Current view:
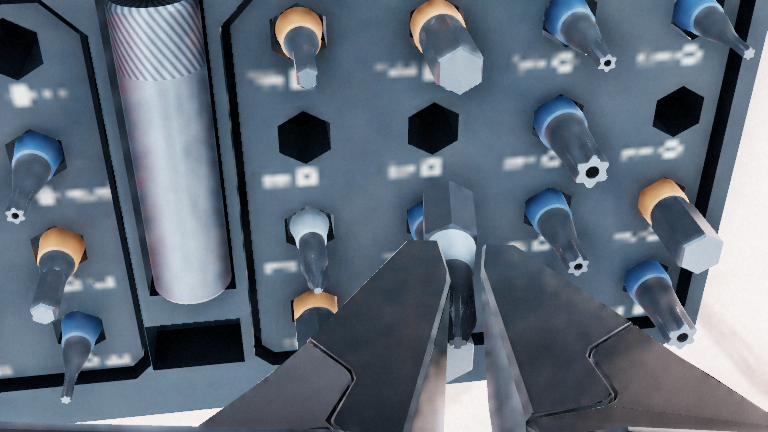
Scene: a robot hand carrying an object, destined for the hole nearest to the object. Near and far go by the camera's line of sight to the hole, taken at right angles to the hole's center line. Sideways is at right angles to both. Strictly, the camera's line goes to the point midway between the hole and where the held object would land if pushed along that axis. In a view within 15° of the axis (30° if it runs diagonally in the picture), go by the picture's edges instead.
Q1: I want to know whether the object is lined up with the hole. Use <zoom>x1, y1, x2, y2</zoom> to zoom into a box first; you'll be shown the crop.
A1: <zoom>290, 42, 680, 432</zoom>
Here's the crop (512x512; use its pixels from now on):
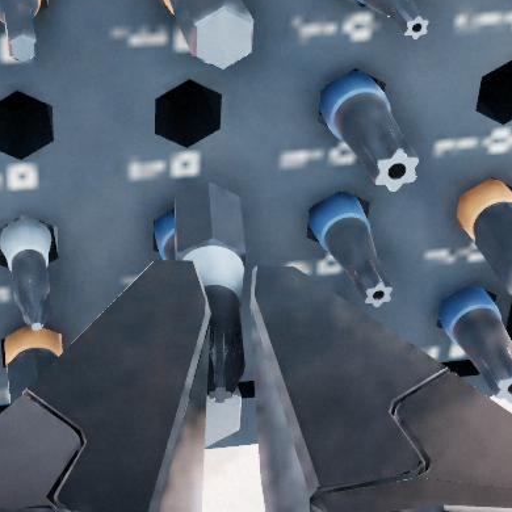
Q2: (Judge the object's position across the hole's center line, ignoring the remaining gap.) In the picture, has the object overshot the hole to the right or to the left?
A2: It has overshot to the left.
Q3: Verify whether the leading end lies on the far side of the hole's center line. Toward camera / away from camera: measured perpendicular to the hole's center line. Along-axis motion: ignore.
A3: Yes
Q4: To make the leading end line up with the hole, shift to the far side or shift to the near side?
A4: Near side
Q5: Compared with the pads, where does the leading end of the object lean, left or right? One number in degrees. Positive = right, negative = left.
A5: -1
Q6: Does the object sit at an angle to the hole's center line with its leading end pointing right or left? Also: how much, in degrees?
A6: 10° right
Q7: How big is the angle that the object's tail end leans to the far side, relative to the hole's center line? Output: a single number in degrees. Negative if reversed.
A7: 2
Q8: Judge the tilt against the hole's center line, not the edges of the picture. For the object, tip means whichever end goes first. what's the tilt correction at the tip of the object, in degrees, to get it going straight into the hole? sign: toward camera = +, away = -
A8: -2°
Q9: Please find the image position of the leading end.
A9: (206, 207)
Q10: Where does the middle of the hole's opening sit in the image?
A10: (188, 113)
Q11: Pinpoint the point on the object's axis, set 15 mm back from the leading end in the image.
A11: (213, 308)
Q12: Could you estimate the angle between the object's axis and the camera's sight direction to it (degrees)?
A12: 38
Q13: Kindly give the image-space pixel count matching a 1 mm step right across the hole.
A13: 9.5
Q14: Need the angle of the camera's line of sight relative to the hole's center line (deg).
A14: 30
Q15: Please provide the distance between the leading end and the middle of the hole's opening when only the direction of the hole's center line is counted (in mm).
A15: 11.4
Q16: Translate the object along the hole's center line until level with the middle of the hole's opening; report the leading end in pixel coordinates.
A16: (185, 151)
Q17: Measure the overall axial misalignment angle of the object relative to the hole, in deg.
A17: 10
